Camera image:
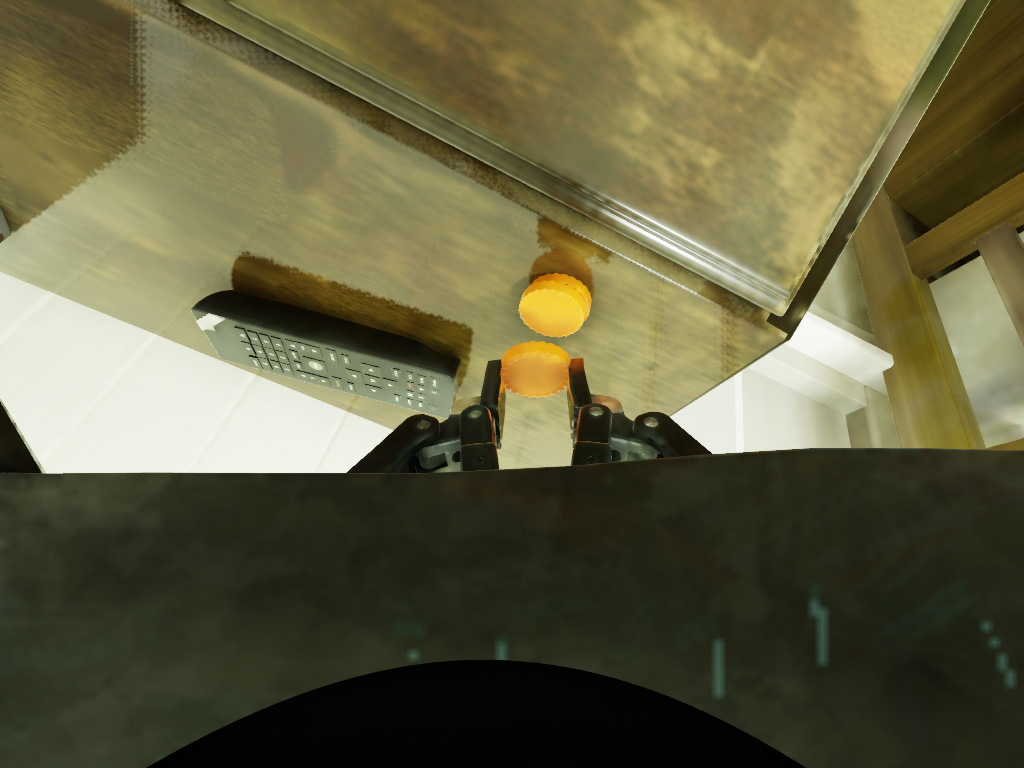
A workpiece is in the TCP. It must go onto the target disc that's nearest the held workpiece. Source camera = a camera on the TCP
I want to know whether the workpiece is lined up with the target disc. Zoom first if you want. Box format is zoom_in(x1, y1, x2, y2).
zoom_in(470, 250, 640, 420)
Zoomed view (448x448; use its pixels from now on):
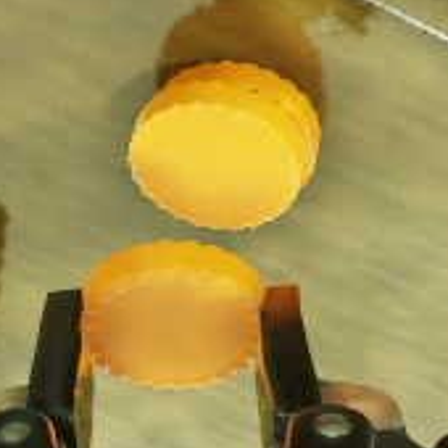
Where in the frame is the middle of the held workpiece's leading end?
(173, 302)
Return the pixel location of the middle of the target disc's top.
(212, 171)
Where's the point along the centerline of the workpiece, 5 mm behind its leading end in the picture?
(173, 325)
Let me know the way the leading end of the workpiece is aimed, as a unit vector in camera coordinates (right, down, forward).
[0.03, -0.79, 0.61]
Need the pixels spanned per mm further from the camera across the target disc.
3.8
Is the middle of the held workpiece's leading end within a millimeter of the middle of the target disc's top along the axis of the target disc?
No
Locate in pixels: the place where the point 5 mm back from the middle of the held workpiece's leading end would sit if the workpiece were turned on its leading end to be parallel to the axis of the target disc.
(167, 325)
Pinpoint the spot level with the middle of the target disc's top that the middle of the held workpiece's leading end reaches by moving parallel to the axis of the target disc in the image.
(209, 174)
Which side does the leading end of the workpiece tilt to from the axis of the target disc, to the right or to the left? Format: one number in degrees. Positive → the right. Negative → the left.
-12
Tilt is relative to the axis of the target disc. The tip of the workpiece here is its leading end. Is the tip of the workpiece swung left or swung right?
It's swung left.
